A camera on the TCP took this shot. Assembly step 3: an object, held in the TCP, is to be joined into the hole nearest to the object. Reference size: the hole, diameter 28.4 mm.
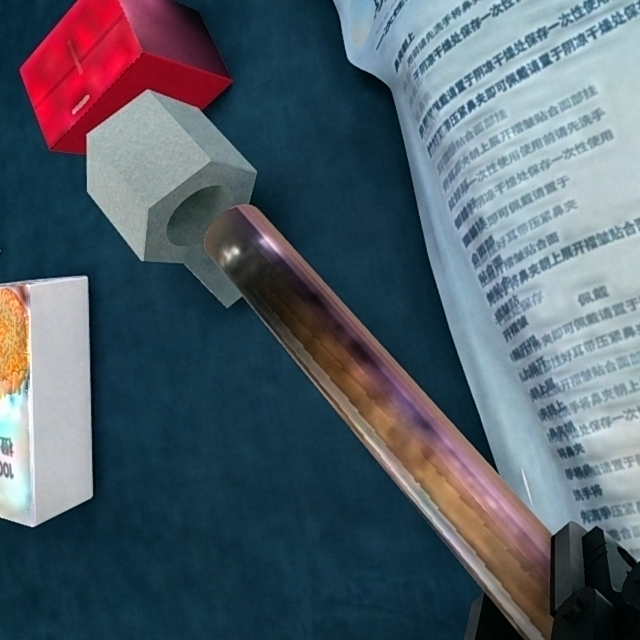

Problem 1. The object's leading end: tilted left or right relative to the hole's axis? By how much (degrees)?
0 degrees
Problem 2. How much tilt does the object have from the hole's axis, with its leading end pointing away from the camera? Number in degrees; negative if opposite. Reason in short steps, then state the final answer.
If it were straight, the object would be seen about 60° from end-on
It's seen about 55° from end-on
Its back end leans 60 - 55 = 5° toward the camera, so its leading end points away from the camera
So: +5
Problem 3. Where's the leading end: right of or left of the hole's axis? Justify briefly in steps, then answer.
Leading end at (231, 229), hole at (200, 216)
Gap along the axis ≈ 10.8 mm
Pushed straight in, it lands at (213, 209)
Its miss has a component of 14.6 px right
Scale that way ≈ 2.77 px/mm
Offset = 14.6 / 2.77 = 5.3 mm
So: right
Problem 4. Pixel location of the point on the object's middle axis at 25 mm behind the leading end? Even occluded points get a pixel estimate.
(271, 275)
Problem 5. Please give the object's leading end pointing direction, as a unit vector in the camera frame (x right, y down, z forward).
[-0.60, -0.69, 0.40]
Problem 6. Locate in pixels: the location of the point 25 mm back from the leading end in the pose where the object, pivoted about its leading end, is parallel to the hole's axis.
(272, 277)
